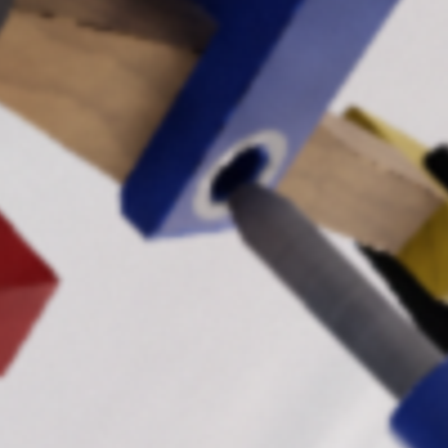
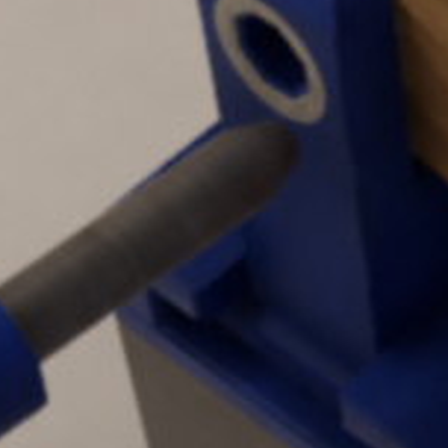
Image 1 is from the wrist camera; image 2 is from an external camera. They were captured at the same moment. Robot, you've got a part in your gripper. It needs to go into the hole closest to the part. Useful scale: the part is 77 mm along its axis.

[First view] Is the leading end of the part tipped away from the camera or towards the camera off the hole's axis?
towards
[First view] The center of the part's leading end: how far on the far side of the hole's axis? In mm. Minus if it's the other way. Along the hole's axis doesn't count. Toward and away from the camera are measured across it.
-7.3
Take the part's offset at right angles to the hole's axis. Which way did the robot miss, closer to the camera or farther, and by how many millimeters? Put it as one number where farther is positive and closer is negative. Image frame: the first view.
-7.3 mm
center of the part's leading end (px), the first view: (239, 193)
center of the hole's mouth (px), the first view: (240, 175)
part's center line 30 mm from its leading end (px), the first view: (405, 364)
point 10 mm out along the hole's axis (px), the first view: (291, 227)
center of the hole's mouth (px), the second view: (269, 56)
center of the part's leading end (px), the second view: (286, 139)
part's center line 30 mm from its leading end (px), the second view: (35, 313)
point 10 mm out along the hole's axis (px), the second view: (193, 118)
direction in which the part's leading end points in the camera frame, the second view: [0.79, -0.55, 0.27]
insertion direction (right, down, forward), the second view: [0.75, -0.61, 0.28]
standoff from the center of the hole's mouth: 5.2 mm
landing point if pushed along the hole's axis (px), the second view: (325, 107)
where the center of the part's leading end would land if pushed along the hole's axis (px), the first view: (212, 164)
